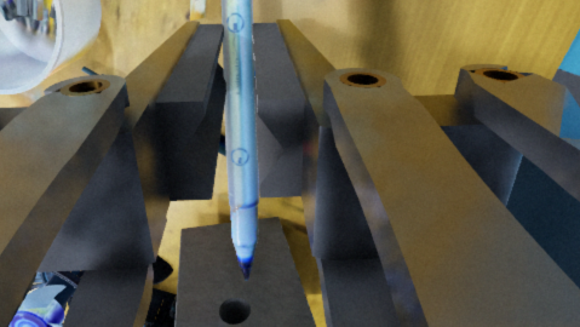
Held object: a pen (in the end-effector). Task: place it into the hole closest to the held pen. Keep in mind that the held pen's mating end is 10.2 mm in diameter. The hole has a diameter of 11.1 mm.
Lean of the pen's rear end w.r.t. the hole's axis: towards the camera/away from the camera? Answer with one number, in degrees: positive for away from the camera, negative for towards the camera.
11
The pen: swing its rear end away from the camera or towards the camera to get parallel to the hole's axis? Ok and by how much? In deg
towards, 11°
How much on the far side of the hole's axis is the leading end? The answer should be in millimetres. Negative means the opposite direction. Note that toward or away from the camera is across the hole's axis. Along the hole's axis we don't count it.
0.7
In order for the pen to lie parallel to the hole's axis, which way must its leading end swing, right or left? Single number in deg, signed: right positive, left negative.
1
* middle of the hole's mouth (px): (234, 310)
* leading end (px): (246, 280)
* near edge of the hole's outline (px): (235, 324)
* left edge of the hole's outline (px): (218, 312)
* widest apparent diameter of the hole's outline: 32 px
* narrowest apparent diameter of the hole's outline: 27 px
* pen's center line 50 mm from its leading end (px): (241, 138)
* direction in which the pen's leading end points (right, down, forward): [0.03, 0.99, 0.15]
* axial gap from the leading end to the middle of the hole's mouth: 12.0 mm
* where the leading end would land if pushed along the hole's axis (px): (248, 307)
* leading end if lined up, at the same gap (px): (232, 283)
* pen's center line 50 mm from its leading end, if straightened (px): (239, 149)
